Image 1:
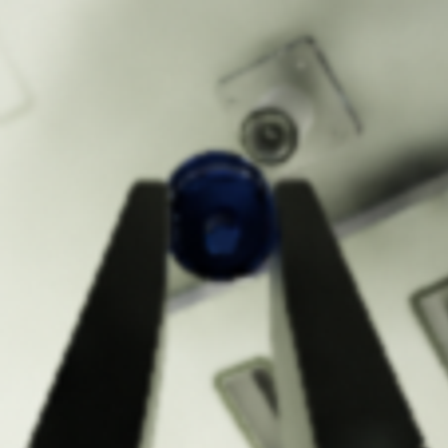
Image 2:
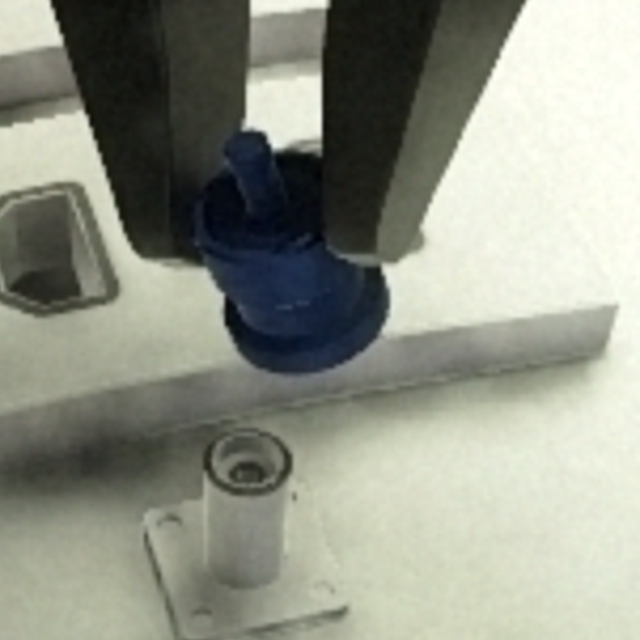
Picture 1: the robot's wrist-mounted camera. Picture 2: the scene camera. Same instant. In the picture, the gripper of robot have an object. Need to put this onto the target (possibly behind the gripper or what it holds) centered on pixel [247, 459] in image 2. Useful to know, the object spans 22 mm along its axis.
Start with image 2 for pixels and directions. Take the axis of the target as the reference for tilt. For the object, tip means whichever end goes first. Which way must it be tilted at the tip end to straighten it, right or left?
left

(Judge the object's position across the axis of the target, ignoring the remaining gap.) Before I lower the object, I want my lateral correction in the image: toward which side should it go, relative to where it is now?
The left.

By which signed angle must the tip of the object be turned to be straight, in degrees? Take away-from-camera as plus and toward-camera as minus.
-6°

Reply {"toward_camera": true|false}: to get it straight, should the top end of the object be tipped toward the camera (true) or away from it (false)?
{"toward_camera": false}

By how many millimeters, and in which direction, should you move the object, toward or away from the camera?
4.4 mm toward the camera

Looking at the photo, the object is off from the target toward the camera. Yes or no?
No
